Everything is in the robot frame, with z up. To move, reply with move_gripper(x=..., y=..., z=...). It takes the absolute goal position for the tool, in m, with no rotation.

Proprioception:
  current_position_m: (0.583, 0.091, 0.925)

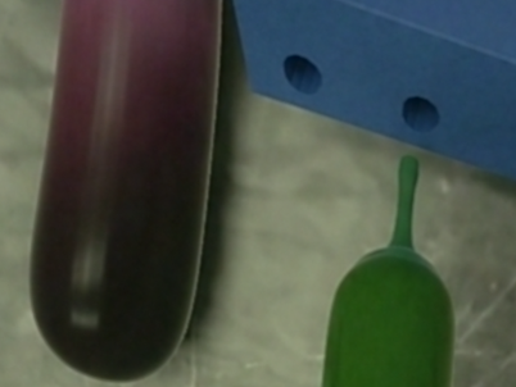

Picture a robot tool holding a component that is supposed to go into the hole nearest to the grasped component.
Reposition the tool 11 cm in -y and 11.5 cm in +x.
move_gripper(x=0.698, y=-0.019, z=0.925)
